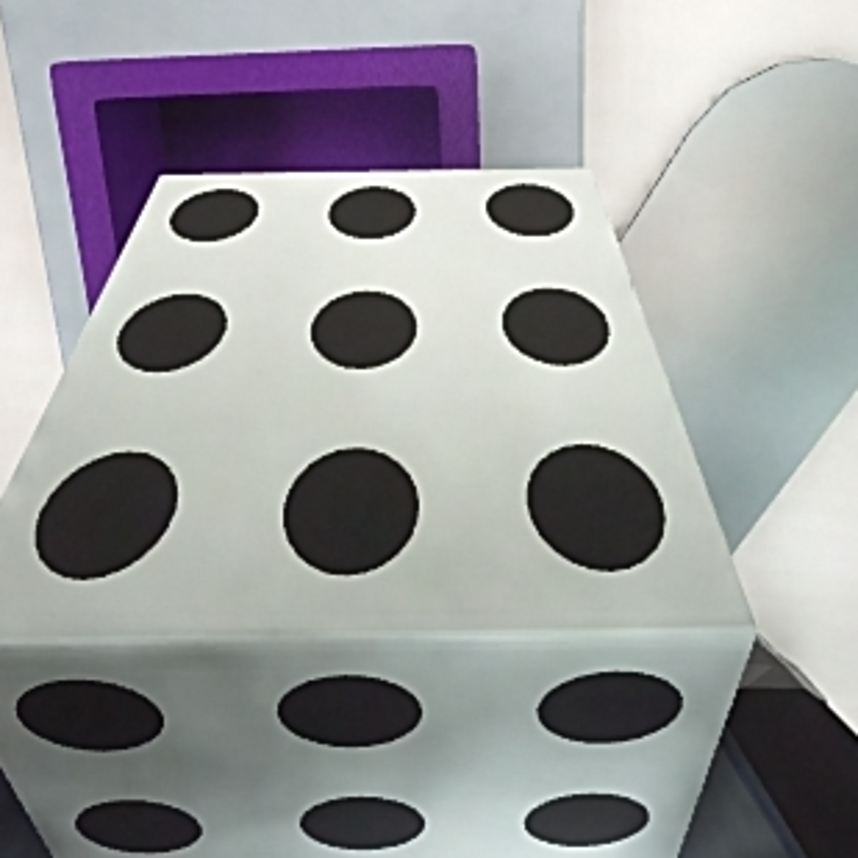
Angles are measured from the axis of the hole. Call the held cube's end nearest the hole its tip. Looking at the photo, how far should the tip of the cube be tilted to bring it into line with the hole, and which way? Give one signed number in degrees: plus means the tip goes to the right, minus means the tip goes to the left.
5°

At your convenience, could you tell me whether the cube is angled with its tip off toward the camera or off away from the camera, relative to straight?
Toward

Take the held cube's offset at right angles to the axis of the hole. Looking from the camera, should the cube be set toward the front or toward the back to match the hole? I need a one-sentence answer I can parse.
It should be set toward the back.

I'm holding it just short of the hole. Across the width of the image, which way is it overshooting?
To the right.

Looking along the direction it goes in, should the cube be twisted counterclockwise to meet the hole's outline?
Yes.

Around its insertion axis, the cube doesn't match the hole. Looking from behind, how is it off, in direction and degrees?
Clockwise by 2°

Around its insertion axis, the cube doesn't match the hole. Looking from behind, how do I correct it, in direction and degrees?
Counter-clockwise by 2°
